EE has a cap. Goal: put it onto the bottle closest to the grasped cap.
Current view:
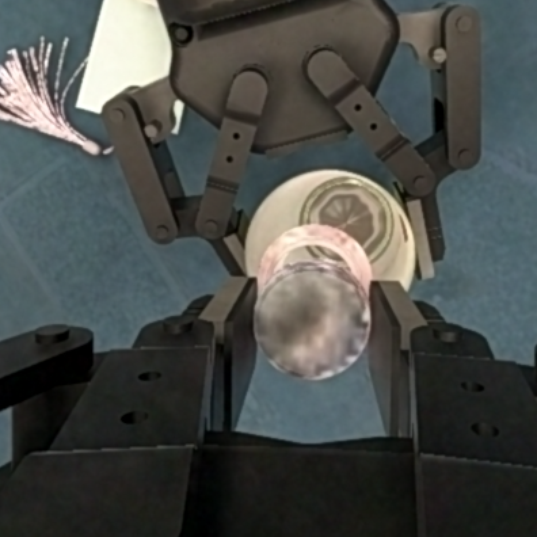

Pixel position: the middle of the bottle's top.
(312, 287)
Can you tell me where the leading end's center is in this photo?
(313, 314)
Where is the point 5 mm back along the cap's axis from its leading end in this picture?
(313, 320)
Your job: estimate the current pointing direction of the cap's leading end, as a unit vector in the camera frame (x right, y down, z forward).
[0.03, -0.03, 1.00]
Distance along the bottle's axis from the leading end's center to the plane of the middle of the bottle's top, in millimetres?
Hard to tell from nearly end-on: about 0 to 14 mm. A look from the side would help.
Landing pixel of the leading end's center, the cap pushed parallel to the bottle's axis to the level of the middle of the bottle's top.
(314, 307)
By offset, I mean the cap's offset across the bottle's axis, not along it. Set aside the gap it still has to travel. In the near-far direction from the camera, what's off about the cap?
It's too far from the camera.
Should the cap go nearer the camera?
Yes
